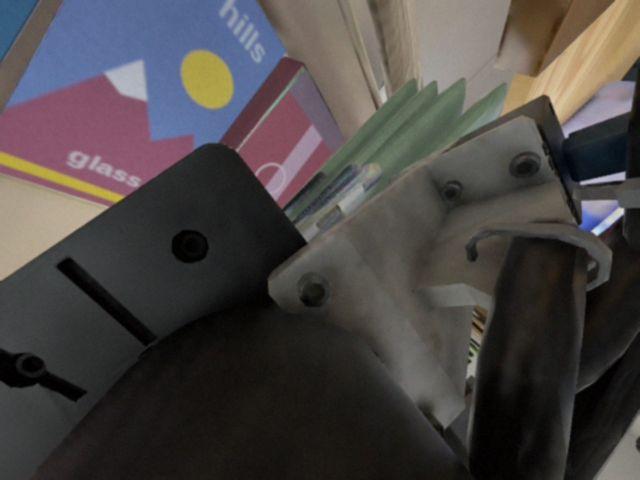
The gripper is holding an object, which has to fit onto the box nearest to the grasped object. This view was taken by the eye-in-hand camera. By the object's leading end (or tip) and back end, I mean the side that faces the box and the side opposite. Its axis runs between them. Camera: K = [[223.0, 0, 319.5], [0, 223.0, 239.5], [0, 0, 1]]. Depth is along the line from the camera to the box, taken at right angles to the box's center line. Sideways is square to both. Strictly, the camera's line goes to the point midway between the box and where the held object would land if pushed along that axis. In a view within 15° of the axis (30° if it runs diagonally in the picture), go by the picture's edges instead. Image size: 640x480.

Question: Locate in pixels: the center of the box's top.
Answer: (269, 176)
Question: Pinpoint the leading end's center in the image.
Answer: (326, 211)
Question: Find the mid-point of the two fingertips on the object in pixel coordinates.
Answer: (262, 288)
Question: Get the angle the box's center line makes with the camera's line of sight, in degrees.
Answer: 38.4 degrees
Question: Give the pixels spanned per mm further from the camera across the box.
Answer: 0.8
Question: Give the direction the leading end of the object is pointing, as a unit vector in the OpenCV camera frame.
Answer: [-0.61, -0.65, 0.46]
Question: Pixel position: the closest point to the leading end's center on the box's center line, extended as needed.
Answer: (311, 223)
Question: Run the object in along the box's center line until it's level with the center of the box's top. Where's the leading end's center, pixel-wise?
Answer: (281, 167)
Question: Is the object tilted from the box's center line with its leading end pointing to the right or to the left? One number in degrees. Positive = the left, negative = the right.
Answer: 1.1
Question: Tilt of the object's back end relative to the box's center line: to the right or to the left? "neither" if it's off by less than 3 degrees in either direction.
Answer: neither
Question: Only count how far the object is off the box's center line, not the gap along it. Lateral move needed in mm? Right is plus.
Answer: -16.2 mm
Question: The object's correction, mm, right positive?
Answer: -16.2 mm
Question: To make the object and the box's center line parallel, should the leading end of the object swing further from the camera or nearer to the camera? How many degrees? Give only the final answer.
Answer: further, 4.4 degrees
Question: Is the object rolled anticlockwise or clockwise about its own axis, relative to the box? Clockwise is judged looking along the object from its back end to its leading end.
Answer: clockwise
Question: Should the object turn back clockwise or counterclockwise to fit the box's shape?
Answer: counterclockwise
